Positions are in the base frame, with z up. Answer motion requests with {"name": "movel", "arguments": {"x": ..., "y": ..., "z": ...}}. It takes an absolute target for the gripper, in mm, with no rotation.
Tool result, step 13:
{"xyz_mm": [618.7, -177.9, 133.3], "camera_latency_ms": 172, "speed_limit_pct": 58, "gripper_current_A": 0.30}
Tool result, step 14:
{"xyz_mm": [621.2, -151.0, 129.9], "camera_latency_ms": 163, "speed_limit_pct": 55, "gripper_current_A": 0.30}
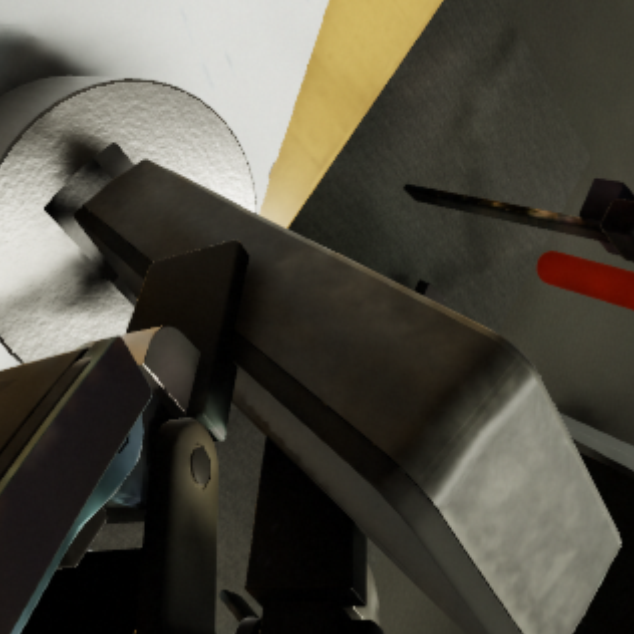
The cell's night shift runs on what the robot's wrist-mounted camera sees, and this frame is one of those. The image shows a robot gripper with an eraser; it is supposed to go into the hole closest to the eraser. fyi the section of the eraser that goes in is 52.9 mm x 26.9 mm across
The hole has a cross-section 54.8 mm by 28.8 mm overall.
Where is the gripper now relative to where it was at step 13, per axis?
[2.5, 26.9, -3.4]

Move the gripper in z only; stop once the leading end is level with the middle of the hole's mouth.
{"name": "movel", "arguments": {"x": 621.2, "y": -151.0, "z": 127.9}}
